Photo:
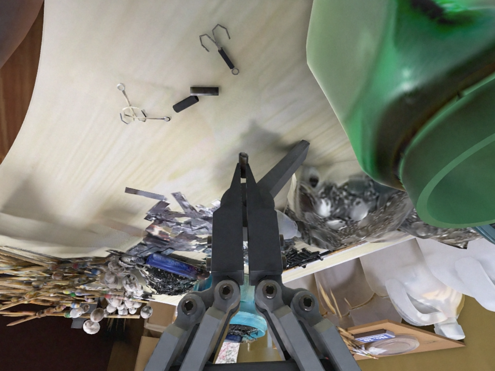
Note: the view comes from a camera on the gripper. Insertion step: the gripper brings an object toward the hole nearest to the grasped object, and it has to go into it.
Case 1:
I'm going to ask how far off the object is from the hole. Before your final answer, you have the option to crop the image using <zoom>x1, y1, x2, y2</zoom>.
<zoom>200, 140, 300, 240</zoom>
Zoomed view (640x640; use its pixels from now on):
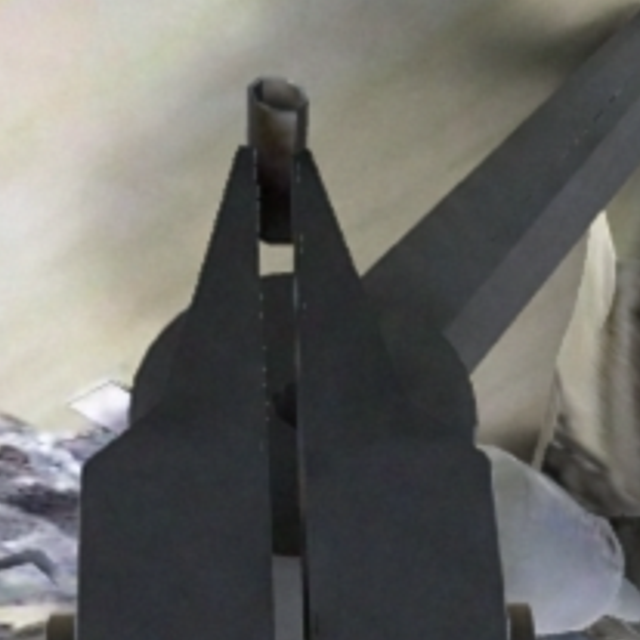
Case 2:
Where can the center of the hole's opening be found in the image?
(303, 405)
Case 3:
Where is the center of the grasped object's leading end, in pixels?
(274, 227)
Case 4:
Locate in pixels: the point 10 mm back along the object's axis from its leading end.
(276, 139)
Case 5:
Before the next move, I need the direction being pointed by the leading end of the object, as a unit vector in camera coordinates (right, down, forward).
[-0.03, 0.69, 0.72]
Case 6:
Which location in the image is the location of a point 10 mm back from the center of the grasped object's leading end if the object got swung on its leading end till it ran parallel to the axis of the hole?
(276, 148)
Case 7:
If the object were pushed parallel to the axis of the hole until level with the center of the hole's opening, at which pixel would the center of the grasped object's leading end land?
(271, 355)
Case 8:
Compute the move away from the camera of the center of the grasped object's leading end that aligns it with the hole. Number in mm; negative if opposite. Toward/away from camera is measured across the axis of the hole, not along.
-5.6
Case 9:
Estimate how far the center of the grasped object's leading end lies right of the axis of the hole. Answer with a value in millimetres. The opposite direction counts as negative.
-3.1
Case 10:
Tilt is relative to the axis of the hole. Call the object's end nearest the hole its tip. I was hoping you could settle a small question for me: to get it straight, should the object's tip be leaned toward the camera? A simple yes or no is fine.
No
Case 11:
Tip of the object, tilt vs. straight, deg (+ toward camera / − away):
6°
